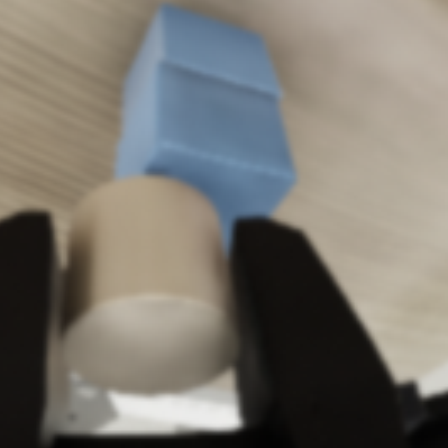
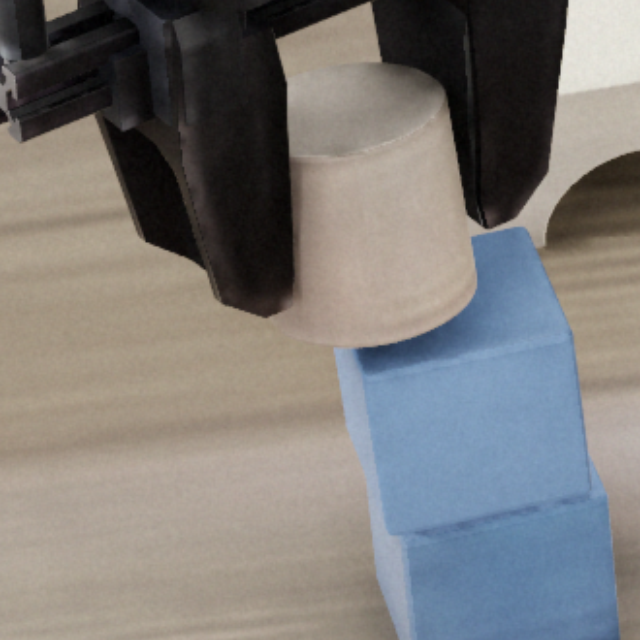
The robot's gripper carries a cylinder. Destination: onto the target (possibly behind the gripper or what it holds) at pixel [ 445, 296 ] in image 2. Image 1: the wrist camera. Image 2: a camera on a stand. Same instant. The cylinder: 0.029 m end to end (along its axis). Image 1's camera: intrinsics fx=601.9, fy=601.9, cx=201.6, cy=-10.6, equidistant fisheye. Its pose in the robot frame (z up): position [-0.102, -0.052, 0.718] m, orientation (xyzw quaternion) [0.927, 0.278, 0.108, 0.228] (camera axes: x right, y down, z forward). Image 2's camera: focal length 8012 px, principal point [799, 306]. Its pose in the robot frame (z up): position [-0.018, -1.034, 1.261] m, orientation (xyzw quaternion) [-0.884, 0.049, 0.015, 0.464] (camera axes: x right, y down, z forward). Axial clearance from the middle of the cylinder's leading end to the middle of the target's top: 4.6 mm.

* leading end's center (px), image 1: [144, 230]
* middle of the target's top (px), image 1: [201, 211]
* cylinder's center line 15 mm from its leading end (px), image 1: [147, 288]
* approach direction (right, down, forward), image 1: [-0.07, -0.48, 0.87]
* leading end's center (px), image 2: [373, 300]
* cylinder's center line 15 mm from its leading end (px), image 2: [356, 202]
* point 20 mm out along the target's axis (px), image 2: [431, 175]
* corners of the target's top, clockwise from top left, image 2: [319, 263], [526, 220], [574, 330], [362, 375]
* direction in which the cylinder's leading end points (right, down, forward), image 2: [0.13, 0.88, 0.46]
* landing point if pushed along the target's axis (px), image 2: [377, 328]
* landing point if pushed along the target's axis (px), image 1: [144, 212]

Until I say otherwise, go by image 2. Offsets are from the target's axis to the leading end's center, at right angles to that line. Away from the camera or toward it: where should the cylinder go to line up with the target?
Away from it

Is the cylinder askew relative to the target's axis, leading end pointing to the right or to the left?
right

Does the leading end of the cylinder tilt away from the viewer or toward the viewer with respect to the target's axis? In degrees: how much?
8° toward

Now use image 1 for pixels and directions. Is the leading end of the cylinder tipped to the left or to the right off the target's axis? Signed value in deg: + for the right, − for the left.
-2
